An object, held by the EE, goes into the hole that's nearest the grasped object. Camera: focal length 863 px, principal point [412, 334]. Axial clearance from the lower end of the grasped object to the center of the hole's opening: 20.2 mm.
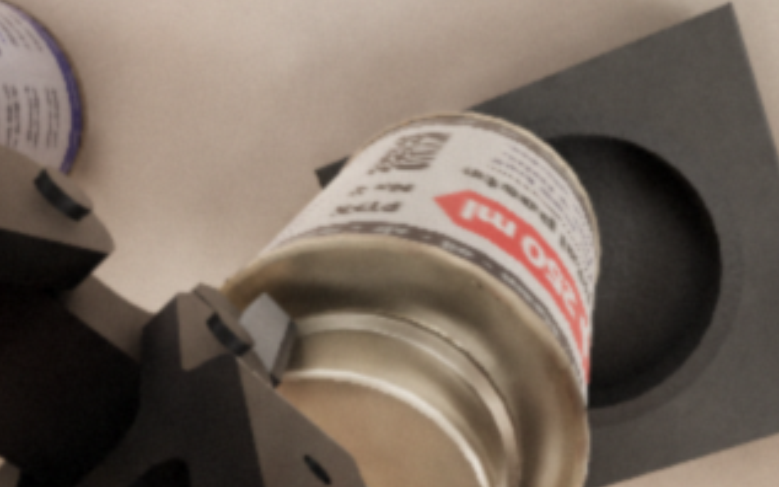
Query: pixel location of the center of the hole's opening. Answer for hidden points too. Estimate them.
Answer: [577, 277]
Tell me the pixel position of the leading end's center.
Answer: [457, 251]
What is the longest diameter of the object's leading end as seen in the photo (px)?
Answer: 279 px
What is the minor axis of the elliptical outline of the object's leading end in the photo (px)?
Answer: 257 px
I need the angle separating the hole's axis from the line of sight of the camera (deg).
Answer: 10°
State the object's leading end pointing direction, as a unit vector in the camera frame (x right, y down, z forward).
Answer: [0.21, -0.45, 0.87]
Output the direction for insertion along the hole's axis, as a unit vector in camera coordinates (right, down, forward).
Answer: [0.11, -0.23, 0.97]
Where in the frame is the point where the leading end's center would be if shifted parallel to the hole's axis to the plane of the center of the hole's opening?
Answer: [462, 240]
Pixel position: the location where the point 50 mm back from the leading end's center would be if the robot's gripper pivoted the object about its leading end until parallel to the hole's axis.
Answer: [440, 288]
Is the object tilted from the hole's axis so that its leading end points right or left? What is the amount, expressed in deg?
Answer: Right, 6°
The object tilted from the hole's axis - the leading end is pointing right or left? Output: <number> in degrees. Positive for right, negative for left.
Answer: 6
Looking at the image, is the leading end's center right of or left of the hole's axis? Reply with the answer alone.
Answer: Left
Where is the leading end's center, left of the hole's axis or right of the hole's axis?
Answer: Left
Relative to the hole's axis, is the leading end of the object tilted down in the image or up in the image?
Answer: Up
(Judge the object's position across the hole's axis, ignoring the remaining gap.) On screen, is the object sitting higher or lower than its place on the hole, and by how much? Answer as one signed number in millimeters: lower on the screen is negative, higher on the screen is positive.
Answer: +9 mm
